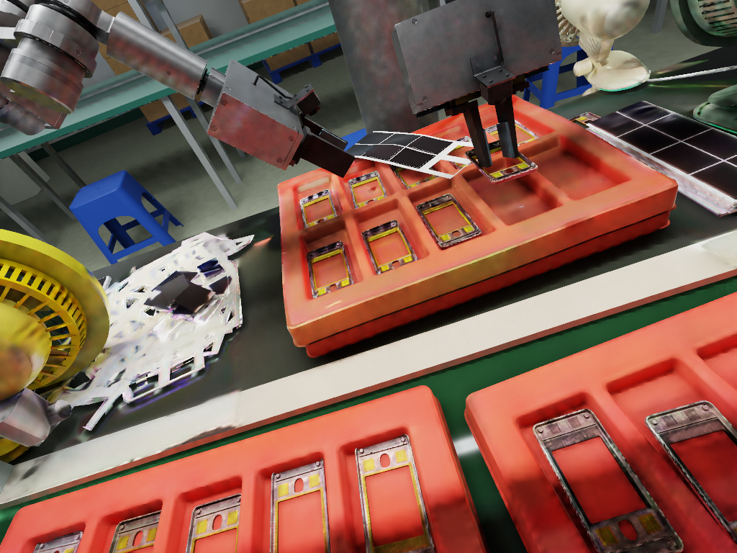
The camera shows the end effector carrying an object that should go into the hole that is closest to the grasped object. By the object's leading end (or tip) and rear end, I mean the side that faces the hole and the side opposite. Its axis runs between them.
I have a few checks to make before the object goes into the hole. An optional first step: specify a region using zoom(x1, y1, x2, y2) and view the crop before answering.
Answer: zoom(410, 120, 590, 300)
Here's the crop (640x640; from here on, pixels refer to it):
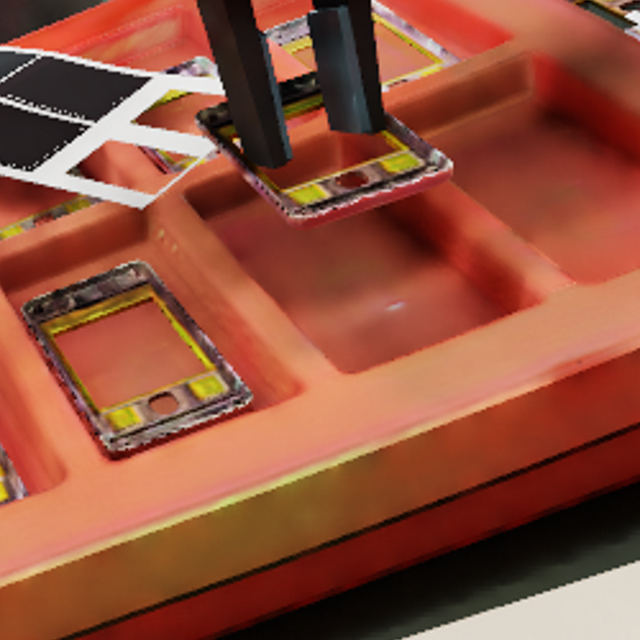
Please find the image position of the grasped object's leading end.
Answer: (313, 150)
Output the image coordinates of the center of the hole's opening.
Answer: (342, 238)
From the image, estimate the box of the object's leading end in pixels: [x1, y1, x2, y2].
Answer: [192, 78, 459, 236]
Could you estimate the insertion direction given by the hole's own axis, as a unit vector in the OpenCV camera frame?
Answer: [0.28, 0.69, 0.67]
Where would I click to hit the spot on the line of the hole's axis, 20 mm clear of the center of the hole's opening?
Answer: (341, 186)
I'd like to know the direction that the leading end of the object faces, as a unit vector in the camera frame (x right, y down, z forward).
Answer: [0.30, 0.74, 0.60]
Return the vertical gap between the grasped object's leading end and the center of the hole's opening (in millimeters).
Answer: 31.3
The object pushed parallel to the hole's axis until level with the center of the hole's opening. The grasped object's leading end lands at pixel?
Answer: (317, 233)
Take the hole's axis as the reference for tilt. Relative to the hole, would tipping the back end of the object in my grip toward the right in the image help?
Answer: Yes
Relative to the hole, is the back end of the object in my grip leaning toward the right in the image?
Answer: No
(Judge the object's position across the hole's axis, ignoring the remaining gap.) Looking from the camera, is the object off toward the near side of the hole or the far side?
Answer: Far side
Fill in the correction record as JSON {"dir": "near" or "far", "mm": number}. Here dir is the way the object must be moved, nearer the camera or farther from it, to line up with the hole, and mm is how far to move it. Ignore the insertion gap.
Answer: {"dir": "near", "mm": 4.9}
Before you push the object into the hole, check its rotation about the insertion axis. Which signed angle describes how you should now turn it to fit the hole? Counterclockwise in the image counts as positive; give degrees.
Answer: +4.8°
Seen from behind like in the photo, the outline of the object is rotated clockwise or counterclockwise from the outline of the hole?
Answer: clockwise
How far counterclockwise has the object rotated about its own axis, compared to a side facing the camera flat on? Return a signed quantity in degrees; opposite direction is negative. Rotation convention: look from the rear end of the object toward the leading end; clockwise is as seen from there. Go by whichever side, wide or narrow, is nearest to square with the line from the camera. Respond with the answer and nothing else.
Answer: 19.6
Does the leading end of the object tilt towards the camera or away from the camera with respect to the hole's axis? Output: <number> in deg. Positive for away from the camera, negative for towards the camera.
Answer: -4.3
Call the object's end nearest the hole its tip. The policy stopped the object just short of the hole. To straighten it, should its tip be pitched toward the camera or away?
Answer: Its tip should be pitched away from the camera.
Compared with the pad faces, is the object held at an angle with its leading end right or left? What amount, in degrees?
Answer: Hard to tell from this view: probably between 14.0° left and 25.0° right. I'd look again from closer, or from another side.
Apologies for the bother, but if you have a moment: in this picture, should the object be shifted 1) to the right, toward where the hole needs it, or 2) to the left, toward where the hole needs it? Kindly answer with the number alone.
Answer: 1
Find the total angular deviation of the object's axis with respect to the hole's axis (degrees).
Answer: 4.9
